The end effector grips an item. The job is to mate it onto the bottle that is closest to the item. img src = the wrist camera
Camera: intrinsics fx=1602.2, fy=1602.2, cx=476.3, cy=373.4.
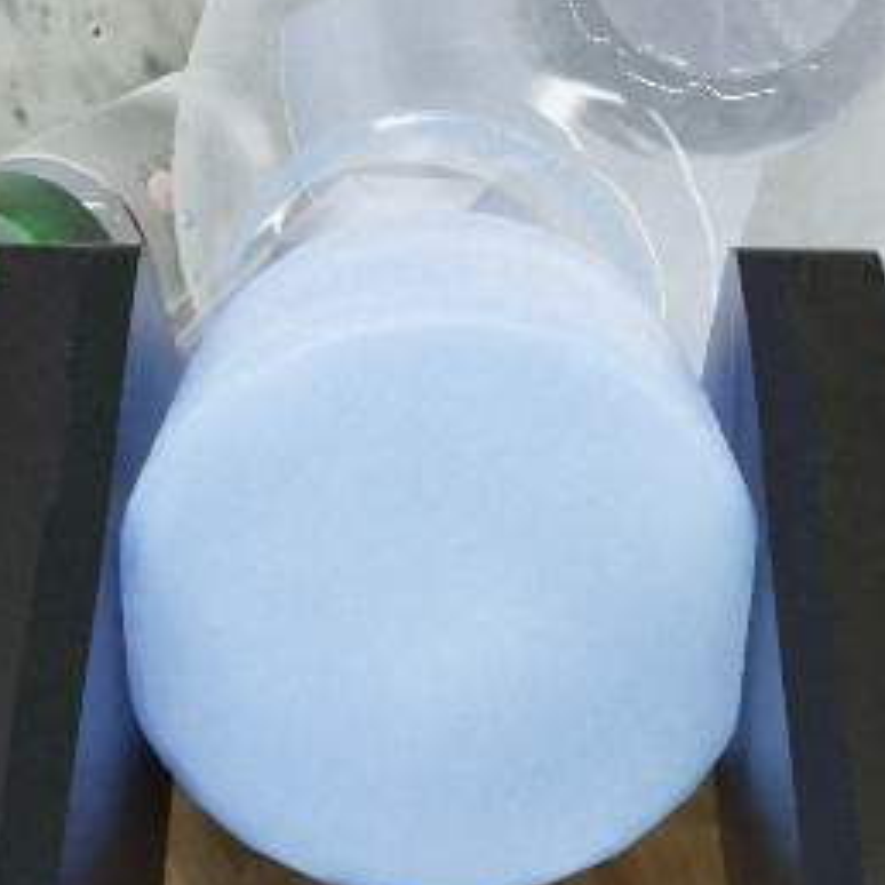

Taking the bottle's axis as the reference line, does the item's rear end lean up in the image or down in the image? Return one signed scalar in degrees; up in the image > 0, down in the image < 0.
+5.0
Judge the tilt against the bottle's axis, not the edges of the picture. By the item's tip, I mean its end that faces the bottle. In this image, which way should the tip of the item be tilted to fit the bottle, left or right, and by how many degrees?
Right, 14.4 degrees
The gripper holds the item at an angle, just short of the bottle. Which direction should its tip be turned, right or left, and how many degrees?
Right, 14.4 degrees
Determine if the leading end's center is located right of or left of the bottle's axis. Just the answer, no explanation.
Right
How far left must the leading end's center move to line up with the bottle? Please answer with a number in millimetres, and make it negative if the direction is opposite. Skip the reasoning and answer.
+6.2
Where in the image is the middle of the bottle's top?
(359, 433)
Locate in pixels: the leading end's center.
(441, 477)
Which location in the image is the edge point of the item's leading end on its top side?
(438, 208)
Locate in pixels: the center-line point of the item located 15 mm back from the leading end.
(441, 593)
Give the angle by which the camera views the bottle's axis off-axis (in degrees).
29.6°
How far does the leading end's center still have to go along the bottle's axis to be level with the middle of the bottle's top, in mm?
4.9 mm
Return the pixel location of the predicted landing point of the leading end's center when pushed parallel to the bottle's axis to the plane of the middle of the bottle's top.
(462, 441)
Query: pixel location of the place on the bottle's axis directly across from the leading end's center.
(333, 468)
